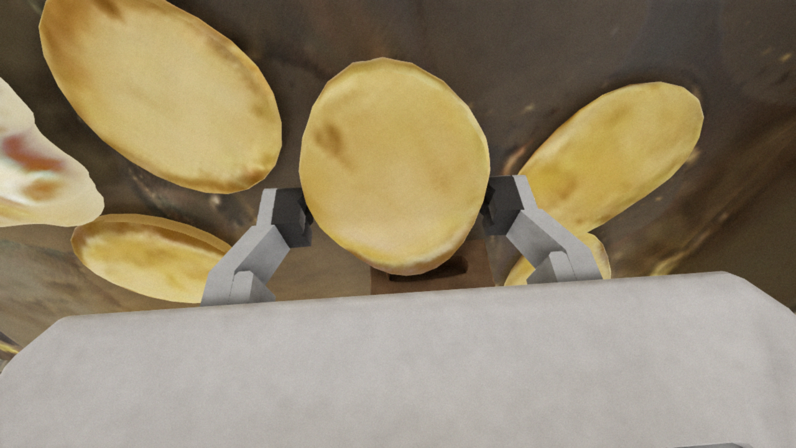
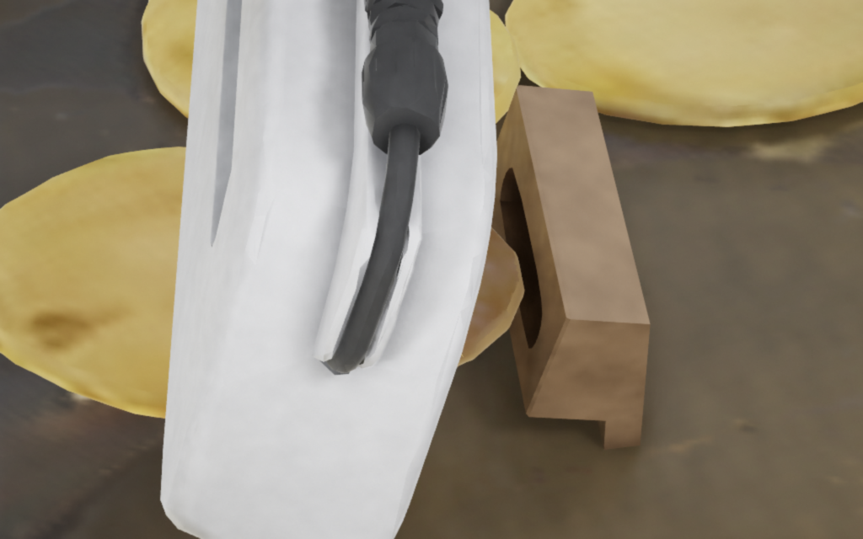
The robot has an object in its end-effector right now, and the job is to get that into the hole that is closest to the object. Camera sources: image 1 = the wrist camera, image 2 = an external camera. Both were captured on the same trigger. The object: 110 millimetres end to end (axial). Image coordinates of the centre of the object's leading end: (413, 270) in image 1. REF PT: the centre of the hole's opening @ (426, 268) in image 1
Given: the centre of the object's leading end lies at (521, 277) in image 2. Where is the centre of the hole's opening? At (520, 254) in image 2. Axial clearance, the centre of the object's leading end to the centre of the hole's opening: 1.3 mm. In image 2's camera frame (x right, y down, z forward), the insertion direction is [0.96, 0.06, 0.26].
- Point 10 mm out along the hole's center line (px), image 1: (425, 260)
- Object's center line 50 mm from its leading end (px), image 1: (402, 209)
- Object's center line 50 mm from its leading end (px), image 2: (269, 276)
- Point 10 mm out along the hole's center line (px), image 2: (472, 251)
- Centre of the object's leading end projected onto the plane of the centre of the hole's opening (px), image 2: (527, 278)
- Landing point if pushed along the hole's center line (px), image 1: (413, 271)
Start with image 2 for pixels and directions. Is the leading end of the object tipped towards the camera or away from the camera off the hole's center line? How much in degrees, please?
Towards, 3.9°
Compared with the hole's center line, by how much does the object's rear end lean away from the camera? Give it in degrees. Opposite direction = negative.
3.9
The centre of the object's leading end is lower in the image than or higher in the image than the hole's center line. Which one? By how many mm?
Lower, 5 mm
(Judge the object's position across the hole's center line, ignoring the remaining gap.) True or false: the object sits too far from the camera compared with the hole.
False
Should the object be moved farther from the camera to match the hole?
Yes
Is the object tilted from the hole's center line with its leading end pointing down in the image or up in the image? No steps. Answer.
Up
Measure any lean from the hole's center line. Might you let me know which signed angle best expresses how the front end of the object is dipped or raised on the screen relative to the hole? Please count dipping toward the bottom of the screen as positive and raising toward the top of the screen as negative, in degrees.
-3.4°
